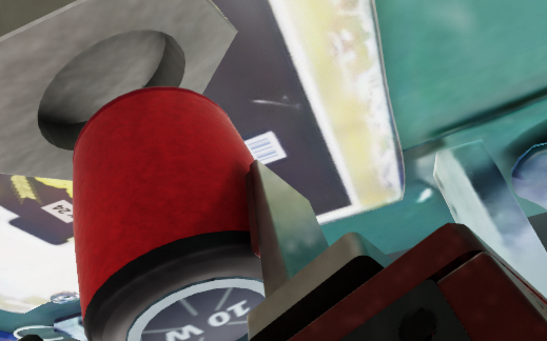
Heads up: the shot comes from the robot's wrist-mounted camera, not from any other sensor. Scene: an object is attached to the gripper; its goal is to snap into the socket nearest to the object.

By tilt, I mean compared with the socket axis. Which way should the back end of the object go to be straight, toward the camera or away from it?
Away from the camera, by 28°.
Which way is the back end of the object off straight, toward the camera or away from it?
Toward the camera, by 28°.
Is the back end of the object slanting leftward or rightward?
It slants leftward.
